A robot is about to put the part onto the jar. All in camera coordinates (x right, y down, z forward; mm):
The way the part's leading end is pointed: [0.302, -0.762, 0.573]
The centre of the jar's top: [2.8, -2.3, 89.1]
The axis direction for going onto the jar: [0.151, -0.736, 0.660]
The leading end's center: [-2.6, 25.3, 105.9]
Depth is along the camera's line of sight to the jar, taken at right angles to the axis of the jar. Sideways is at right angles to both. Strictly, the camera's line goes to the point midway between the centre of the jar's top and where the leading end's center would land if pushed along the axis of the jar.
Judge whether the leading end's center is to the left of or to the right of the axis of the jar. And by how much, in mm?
0.7 mm left
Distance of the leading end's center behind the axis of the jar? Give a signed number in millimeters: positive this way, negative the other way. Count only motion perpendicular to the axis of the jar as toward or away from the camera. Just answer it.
31.1
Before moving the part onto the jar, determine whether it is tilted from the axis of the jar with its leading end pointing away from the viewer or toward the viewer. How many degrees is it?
6° toward
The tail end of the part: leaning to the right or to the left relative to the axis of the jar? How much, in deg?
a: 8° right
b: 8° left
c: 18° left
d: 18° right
b
